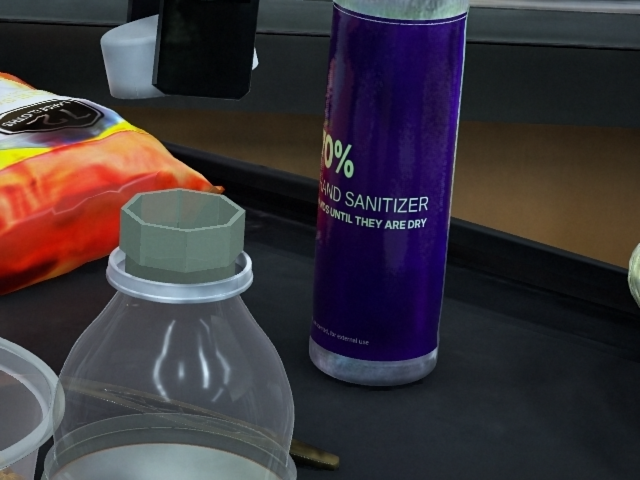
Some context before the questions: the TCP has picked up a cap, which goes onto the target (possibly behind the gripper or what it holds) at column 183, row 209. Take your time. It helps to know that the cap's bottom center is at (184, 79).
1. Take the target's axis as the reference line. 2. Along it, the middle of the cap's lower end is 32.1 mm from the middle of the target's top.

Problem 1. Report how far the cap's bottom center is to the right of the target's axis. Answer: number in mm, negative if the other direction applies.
-1.1
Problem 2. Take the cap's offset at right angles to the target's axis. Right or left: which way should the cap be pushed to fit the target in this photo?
It should be pushed to the right.
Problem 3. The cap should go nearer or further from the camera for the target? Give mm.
Further, 1.3 mm.
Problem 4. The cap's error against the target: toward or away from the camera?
Toward
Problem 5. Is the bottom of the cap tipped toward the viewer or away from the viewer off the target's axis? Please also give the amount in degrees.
7° toward
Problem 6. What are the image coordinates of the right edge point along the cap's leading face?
(258, 63)
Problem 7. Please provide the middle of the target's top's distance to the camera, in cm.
56.0 cm
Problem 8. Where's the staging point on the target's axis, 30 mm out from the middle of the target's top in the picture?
(189, 86)
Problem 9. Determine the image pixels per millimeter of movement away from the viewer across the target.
1.5
